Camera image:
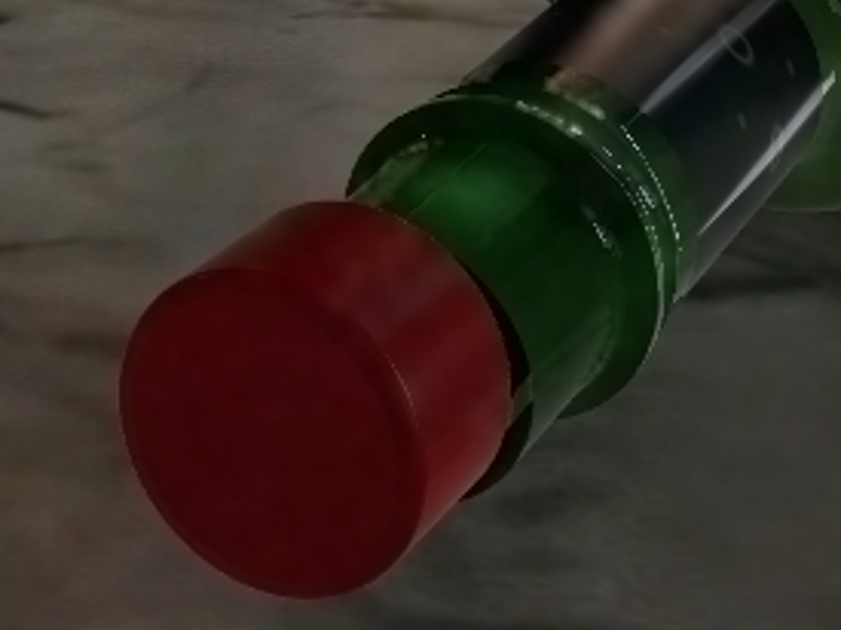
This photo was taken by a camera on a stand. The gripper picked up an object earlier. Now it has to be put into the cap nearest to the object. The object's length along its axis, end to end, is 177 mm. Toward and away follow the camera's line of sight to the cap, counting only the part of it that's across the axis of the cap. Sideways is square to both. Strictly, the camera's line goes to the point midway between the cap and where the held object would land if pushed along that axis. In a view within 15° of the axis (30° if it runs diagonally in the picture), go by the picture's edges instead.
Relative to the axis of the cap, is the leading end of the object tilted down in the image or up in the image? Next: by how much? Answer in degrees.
2 degrees down

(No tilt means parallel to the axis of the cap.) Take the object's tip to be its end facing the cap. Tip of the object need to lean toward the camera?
Yes

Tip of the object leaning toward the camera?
No
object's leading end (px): (392, 364)
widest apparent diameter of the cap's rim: 324 px
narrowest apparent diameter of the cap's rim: 255 px
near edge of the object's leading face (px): (486, 284)
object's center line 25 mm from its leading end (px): (537, 220)
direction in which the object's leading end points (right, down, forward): [-0.49, 0.29, -0.82]
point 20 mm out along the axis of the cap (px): (480, 254)
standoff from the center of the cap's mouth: 4 mm
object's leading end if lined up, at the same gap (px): (385, 335)
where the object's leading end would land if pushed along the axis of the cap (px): (366, 386)
